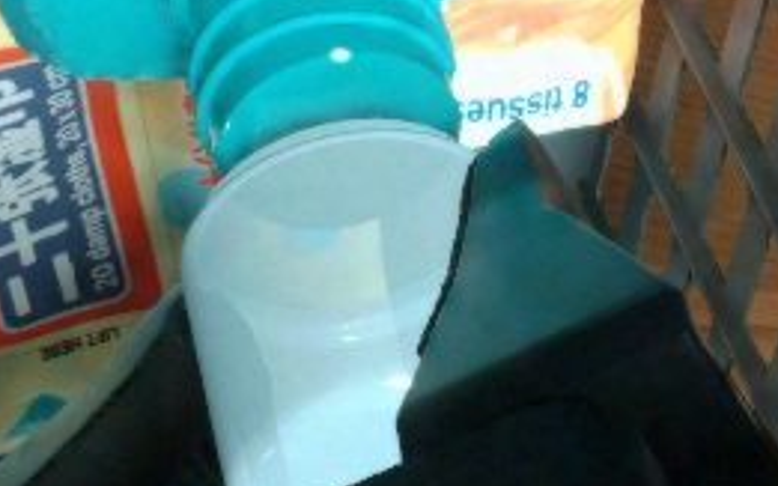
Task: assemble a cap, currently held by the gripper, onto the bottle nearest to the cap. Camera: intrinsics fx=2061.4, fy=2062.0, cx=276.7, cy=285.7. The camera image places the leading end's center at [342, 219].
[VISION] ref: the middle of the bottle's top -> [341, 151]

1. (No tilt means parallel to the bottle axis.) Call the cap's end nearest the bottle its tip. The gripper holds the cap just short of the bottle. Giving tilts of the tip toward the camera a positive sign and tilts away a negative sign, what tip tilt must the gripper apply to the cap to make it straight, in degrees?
-3.3°
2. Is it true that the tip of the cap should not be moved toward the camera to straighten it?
Yes
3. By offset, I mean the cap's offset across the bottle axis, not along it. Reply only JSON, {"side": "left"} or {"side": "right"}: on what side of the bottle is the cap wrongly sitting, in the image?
{"side": "left"}
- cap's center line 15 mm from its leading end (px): [371, 337]
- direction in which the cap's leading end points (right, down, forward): [-0.17, -0.79, 0.60]
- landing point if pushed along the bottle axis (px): [326, 156]
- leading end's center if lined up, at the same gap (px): [356, 214]
